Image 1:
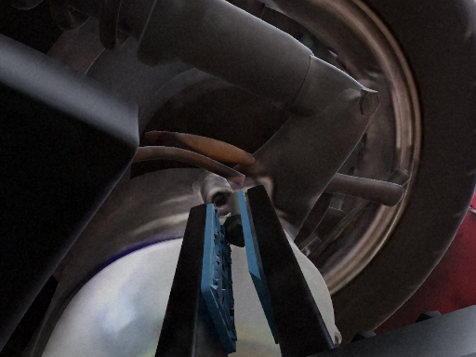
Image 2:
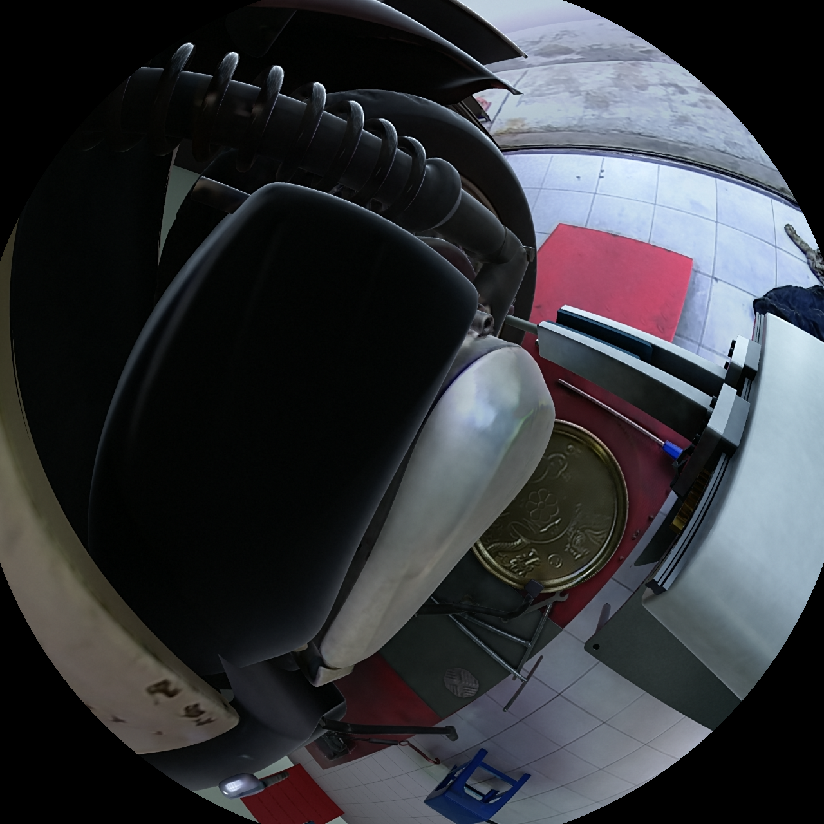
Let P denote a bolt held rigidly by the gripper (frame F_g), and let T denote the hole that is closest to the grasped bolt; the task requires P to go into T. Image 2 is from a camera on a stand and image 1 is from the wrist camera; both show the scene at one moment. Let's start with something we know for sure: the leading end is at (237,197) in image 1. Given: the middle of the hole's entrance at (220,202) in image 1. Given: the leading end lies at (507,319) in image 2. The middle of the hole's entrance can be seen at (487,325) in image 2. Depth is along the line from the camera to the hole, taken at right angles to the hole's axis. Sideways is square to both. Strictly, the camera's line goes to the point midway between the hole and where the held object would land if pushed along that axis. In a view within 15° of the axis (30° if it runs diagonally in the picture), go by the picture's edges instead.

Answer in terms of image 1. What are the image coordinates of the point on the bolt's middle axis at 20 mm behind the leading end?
(238,214)

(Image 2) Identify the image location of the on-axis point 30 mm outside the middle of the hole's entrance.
(527,341)

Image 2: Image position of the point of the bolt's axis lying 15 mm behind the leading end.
(525,325)

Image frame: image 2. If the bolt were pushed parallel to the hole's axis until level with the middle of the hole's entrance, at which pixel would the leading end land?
(493,314)

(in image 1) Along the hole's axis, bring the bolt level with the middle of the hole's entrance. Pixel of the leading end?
(232,188)

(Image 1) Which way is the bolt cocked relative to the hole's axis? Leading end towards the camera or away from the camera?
Away

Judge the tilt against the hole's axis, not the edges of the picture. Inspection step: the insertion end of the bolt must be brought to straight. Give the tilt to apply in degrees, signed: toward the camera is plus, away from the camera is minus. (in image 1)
8°

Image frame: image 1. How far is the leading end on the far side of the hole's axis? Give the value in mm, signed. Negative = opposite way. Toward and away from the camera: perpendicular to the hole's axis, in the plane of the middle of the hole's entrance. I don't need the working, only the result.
-4

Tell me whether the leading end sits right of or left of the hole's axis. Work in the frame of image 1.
Right

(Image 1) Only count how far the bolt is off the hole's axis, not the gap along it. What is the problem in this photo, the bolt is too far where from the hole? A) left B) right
B

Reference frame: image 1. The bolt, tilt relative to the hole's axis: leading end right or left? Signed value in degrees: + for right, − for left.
8

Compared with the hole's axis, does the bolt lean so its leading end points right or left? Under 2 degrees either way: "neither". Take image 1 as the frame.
Right
